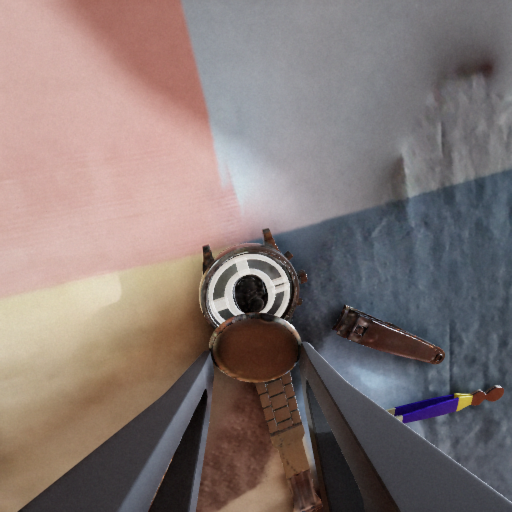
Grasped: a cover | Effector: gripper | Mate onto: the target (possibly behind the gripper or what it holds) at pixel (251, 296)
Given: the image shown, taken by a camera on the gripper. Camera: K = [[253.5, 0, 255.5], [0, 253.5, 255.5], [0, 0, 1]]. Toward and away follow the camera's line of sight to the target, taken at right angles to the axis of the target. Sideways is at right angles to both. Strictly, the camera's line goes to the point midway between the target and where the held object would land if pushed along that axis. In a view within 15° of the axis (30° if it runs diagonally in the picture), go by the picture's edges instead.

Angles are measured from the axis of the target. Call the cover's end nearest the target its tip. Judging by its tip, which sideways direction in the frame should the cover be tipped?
Left
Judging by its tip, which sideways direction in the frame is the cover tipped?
Right
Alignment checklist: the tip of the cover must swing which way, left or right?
left
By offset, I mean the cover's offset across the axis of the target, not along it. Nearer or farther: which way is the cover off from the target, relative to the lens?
Farther
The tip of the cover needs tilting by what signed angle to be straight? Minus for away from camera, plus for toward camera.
-7°
